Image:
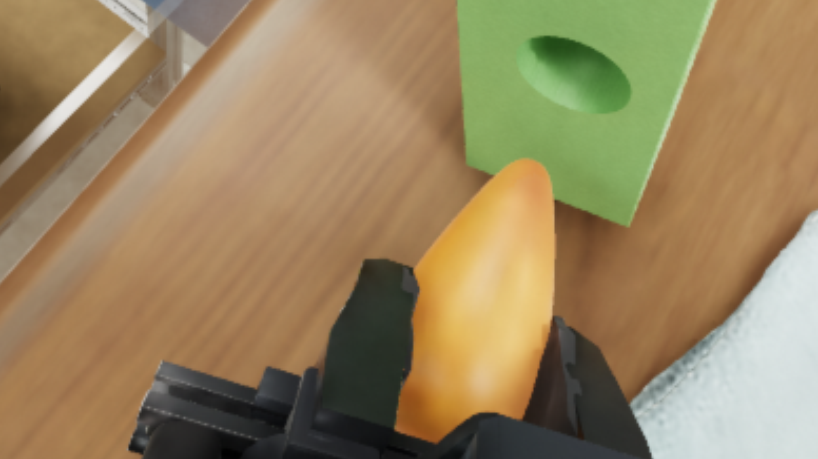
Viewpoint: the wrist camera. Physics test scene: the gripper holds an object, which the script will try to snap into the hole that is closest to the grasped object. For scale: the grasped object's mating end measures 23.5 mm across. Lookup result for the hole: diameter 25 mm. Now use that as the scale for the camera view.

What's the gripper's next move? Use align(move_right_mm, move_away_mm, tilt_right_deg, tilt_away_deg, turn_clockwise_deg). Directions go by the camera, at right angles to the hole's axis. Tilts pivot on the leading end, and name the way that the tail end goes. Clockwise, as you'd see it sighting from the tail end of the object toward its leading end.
align(0.0, -4.1, -4, -11, 0)
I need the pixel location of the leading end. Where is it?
(534, 160)
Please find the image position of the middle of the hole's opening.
(572, 76)
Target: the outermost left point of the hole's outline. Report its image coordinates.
(516, 51)
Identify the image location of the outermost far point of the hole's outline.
(559, 104)
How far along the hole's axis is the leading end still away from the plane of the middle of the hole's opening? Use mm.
19 mm
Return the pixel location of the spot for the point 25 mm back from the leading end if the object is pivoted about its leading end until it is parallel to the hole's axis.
(484, 268)
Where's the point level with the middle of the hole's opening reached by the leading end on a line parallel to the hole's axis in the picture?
(568, 86)
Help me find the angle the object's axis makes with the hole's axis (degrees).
12 deg
